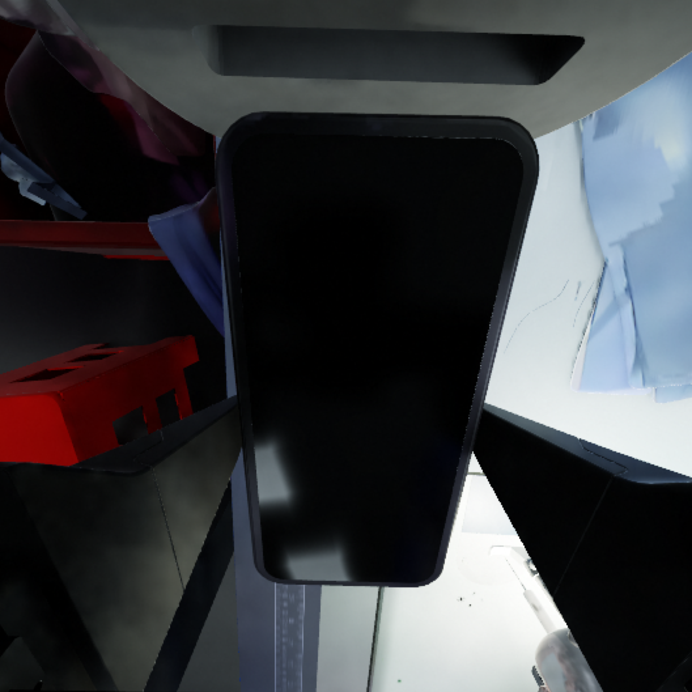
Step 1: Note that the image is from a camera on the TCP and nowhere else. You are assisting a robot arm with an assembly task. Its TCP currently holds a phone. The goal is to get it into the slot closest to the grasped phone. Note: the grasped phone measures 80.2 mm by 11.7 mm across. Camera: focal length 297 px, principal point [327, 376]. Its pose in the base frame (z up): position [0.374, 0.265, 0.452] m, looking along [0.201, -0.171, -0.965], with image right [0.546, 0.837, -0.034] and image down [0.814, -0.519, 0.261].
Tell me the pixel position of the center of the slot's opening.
[382, 57]
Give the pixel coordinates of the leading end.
[377, 120]
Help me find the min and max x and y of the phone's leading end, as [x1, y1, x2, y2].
[236, 106, 527, 132]
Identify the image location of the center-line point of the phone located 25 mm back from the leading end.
[370, 233]
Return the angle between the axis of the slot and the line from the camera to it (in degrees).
58
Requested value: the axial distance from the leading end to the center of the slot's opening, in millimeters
11.2
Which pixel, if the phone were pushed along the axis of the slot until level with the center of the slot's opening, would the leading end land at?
[381, 63]
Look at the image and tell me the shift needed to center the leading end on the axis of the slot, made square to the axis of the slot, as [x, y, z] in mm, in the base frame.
[-0.1, -0.1, 1.7]
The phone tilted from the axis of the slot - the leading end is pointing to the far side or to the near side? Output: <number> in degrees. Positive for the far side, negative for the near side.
-6
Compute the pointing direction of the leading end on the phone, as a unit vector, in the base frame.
[-0.82, 0.56, 0.11]
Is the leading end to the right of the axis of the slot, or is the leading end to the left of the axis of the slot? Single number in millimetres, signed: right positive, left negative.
-0.1
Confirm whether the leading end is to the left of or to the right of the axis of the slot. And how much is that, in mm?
0.1 mm left
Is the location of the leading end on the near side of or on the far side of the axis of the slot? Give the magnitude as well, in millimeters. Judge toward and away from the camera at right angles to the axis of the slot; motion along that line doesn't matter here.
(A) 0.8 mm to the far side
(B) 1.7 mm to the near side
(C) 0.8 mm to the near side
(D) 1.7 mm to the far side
D
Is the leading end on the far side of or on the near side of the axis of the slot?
far side
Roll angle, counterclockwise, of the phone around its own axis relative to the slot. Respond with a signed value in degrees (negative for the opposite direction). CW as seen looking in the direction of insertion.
-1
